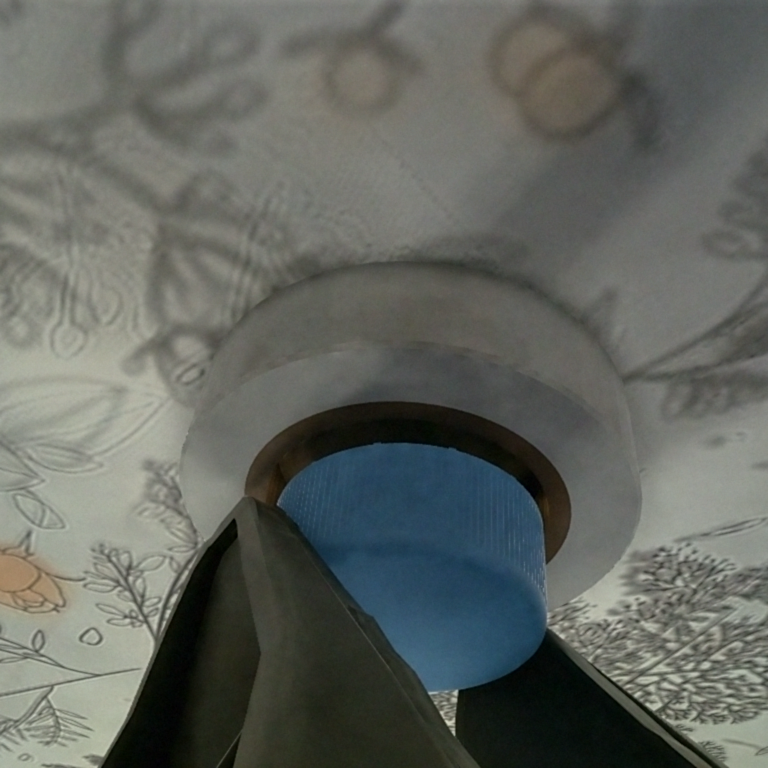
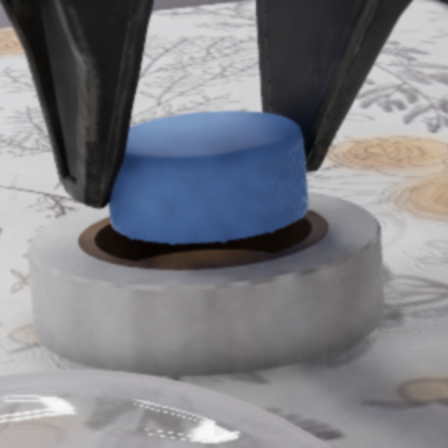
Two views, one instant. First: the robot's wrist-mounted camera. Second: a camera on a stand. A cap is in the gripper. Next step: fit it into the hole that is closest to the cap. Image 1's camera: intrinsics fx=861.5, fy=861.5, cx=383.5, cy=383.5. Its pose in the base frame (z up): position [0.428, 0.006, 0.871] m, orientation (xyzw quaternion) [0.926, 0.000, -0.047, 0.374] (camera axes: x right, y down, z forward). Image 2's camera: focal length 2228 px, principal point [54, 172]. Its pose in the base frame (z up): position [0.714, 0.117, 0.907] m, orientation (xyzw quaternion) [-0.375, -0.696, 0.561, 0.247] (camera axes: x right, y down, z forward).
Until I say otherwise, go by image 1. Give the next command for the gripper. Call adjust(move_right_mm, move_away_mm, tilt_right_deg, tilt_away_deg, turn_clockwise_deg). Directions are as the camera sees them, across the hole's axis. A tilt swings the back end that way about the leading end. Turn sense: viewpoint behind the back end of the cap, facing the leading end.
adjust(-0.4, 2.0, -1, -1, 0)
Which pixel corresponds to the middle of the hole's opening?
[405, 516]
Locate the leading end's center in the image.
[407, 528]
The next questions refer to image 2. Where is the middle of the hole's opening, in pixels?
[202, 232]
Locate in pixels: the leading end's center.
[209, 215]
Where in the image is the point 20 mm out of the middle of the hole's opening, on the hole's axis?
[195, 114]
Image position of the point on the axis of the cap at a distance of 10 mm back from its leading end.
[204, 156]
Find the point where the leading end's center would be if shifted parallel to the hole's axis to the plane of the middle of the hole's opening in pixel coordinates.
[210, 234]
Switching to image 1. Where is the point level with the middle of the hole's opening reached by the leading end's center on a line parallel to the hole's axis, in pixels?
[409, 506]
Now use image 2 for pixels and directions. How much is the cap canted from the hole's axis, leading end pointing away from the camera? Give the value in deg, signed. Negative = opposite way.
0.3
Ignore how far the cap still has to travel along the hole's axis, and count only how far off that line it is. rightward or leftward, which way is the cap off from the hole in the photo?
rightward
